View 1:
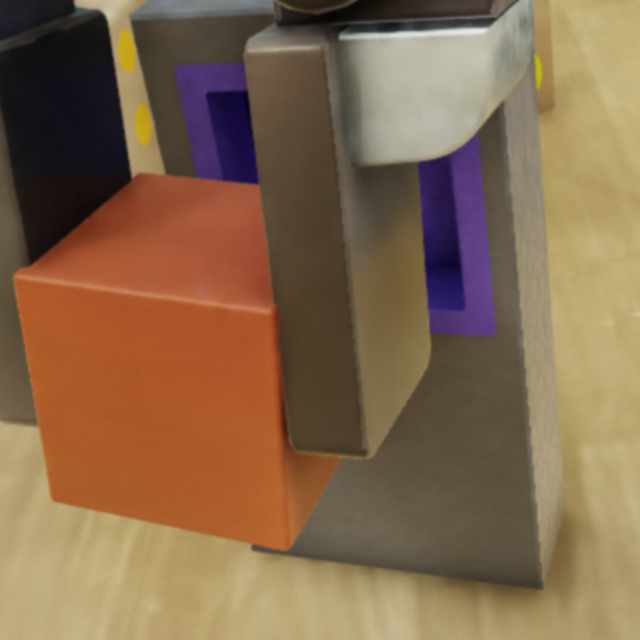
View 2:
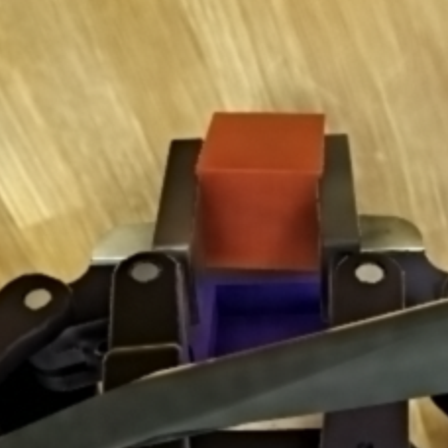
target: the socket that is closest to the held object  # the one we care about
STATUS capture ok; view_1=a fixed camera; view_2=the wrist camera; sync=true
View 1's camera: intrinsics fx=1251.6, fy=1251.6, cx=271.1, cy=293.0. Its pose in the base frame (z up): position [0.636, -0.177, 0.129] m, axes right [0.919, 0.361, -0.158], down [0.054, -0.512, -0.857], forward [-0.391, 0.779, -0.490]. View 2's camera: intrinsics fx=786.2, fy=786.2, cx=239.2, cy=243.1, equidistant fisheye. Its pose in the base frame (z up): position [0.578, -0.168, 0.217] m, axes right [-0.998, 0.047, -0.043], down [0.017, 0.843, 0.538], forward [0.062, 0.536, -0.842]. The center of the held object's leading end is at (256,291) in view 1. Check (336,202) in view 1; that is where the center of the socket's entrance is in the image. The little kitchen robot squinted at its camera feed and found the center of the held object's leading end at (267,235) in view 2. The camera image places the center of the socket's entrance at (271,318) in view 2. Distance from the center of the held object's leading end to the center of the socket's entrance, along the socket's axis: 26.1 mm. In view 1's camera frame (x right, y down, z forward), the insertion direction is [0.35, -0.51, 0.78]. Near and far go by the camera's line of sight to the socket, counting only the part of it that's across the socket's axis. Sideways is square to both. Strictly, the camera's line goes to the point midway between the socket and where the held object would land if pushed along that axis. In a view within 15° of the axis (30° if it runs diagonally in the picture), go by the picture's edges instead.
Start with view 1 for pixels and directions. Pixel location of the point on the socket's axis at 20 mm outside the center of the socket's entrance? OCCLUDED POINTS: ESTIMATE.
(280,283)

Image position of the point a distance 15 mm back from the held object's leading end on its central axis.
(197,361)

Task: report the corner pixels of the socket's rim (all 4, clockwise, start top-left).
(204,91), (442,86), (466,310), (247,300)

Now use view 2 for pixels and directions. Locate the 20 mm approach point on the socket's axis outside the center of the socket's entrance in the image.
(268,251)

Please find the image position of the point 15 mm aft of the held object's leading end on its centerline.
(265,179)

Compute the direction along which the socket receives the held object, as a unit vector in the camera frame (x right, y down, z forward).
[0.06, 0.84, 0.54]

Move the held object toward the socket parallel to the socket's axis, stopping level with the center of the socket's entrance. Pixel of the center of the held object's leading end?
(271,324)

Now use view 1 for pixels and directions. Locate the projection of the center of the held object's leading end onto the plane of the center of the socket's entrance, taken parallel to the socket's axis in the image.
(333,183)

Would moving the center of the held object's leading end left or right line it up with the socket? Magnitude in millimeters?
1.7 mm right

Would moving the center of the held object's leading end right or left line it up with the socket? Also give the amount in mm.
1.7 mm right

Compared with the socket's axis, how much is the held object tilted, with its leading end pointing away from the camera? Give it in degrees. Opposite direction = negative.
3

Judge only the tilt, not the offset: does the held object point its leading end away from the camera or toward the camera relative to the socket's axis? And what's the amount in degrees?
3 deg away

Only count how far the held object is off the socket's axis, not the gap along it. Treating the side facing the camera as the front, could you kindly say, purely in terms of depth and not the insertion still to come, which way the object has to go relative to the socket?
Toward the back

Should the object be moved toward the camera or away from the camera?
away from the camera

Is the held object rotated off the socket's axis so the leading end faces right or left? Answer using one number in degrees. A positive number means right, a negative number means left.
3

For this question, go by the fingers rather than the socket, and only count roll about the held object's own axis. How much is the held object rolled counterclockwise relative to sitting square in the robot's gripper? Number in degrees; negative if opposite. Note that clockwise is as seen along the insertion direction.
-5

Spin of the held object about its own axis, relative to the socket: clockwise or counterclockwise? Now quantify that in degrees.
5 deg clockwise

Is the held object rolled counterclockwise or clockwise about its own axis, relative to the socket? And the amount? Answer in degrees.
5 deg clockwise
